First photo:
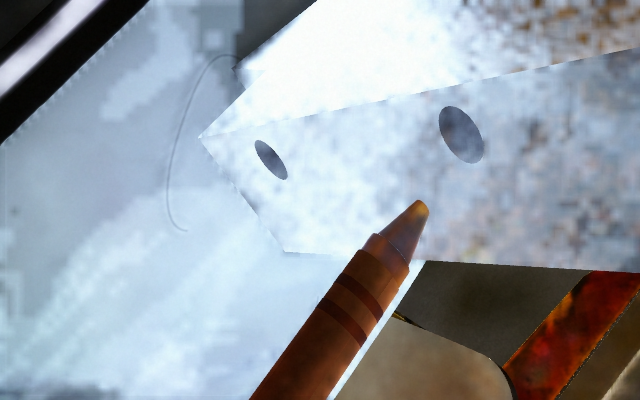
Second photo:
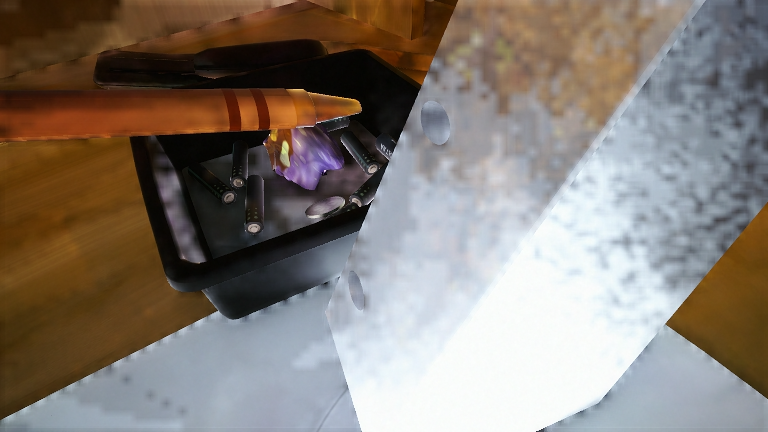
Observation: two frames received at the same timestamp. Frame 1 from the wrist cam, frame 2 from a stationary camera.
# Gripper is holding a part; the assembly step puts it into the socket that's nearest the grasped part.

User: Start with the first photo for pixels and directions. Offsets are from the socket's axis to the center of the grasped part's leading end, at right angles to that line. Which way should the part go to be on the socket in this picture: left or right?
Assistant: left
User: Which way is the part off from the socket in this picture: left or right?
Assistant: right
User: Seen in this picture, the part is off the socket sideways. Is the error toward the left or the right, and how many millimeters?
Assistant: Toward the right, 0.6 mm
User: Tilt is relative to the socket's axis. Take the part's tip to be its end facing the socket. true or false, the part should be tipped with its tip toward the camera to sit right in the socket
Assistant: false
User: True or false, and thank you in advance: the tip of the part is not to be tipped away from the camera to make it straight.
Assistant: False
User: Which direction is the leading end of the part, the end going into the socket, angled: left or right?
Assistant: right
